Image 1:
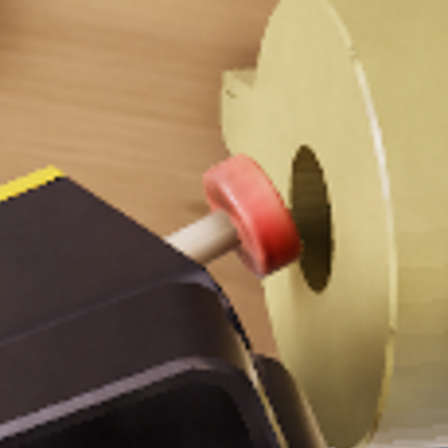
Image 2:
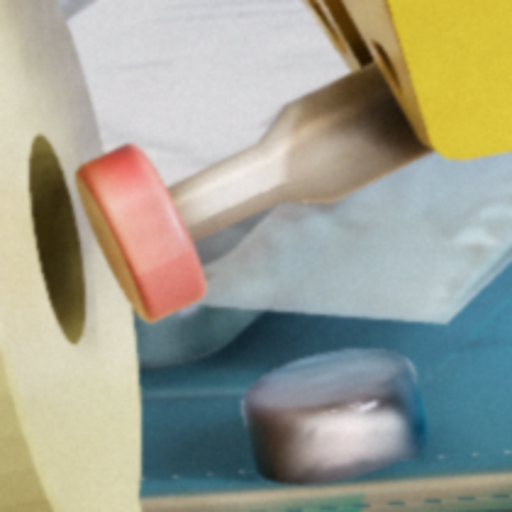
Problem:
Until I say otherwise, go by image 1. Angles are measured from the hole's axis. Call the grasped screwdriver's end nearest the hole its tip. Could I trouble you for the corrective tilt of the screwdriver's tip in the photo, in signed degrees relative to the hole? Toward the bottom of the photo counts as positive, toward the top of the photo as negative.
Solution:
+23°
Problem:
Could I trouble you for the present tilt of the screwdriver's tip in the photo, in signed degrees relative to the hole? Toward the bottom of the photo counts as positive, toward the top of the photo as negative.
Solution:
-23°
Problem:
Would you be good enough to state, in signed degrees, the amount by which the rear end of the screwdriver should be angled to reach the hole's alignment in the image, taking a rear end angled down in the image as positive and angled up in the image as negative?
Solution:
-23°
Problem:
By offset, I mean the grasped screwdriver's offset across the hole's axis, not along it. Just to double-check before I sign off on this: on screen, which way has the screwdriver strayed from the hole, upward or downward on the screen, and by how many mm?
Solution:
Upward, 2.4 mm
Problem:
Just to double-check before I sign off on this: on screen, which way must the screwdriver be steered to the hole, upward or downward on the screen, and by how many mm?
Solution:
Downward, 2.4 mm
